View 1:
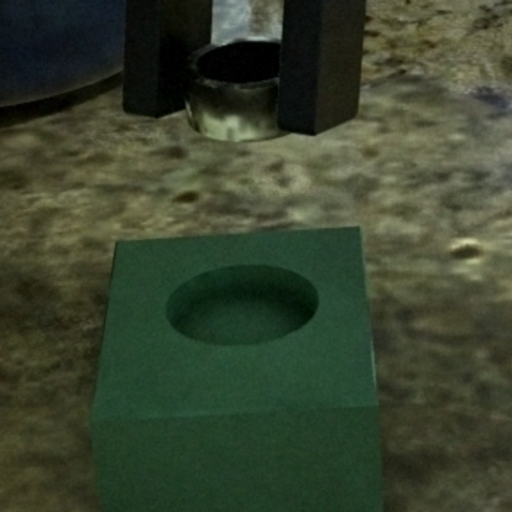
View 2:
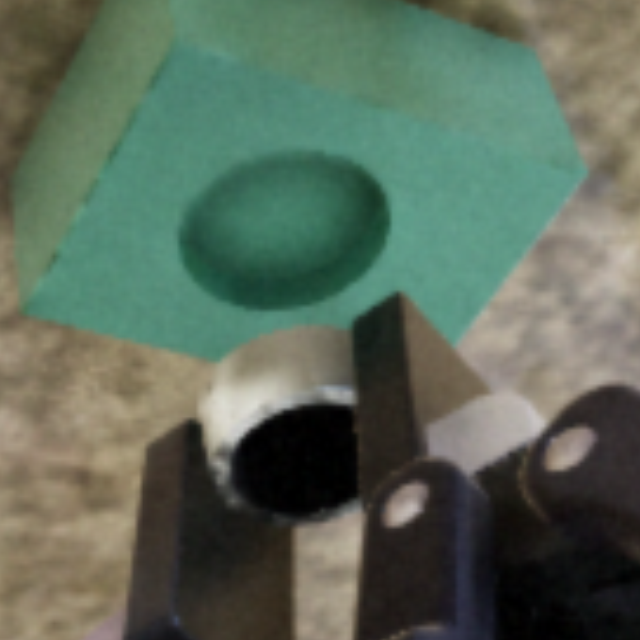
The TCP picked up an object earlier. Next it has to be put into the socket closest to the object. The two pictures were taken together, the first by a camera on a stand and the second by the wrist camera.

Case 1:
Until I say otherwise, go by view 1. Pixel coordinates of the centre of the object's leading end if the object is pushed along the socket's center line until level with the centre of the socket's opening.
[264, 283]
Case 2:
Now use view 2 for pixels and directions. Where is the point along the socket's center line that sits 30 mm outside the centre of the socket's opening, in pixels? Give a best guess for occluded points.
[322, 390]
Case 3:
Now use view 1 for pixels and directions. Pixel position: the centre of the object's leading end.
[250, 115]
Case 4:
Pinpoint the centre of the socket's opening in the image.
[242, 303]
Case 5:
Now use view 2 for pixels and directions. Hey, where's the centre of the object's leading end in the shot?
[297, 394]
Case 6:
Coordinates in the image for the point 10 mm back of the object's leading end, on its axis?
[310, 455]
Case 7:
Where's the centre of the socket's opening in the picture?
[285, 233]
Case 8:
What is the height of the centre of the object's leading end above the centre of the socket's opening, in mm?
37
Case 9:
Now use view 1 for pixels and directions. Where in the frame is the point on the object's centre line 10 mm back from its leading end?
[247, 65]
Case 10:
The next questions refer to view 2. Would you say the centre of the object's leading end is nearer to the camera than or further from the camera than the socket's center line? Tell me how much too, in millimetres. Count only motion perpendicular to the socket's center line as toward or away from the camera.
8 mm nearer
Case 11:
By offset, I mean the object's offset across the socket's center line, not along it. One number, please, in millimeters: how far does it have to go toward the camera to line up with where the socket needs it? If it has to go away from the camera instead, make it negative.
-8 mm
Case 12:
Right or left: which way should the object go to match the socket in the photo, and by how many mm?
Right, 3 mm
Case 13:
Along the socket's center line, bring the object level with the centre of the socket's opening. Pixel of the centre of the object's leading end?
[254, 197]
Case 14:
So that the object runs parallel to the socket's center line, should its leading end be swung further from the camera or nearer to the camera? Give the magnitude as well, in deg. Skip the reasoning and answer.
1° nearer
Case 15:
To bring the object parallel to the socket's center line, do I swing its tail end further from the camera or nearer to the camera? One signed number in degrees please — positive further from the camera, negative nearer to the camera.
1
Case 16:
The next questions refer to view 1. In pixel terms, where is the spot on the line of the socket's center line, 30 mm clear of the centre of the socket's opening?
[229, 165]
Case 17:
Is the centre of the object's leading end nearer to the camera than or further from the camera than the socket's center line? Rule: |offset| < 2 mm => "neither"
further
